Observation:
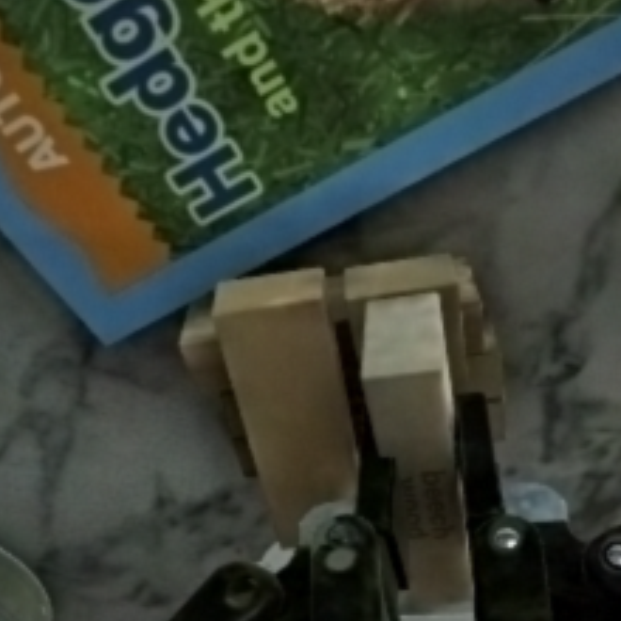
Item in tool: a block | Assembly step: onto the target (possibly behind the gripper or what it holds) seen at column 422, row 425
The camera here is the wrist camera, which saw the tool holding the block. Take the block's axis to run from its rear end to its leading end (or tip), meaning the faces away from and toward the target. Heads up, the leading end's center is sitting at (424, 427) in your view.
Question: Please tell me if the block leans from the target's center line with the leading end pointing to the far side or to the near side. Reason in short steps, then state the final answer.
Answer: If it were straight, the block would be seen about 38° from end-on
It's seen about 43° from end-on
Its rear end leans 43 - 38 = 5° to the far side, so its leading end points to the near side
Final answer: near side
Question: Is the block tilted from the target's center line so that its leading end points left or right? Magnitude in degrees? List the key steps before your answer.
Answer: Leading end at (424, 427)
20 mm back along its center line: (424, 489)
If it were straight, that would be at (434, 483)
The difference has a component of 10.4 px left
At about 4.56 px/mm, that's 10.4 / 4.56 = 2.3 mm
Its rear end leans asin(2.3 / 20) = 7° that way, so its leading end points right
Final answer: 7° right
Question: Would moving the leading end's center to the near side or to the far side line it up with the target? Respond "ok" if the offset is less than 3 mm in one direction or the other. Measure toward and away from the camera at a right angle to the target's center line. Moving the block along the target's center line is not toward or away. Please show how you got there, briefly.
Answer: Leading end at (424, 427), target at (422, 425)
Gap along the axis ≈ 6.7 mm
Pushed straight on, it lands at (421, 411)
Its miss has a component of 14.4 px to the near side
Scale that way ≈ 3.23 px/mm
Offset = 14.4 / 3.23 = 4.5 mm
Final answer: far side
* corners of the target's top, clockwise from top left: (342, 298), (459, 279), (484, 524), (393, 538)
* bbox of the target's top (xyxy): [342, 279, 484, 538]
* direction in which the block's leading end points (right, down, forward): [0.00, -0.71, 0.71]
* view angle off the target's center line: 38°
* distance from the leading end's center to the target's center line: 4.5 mm
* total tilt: 8°
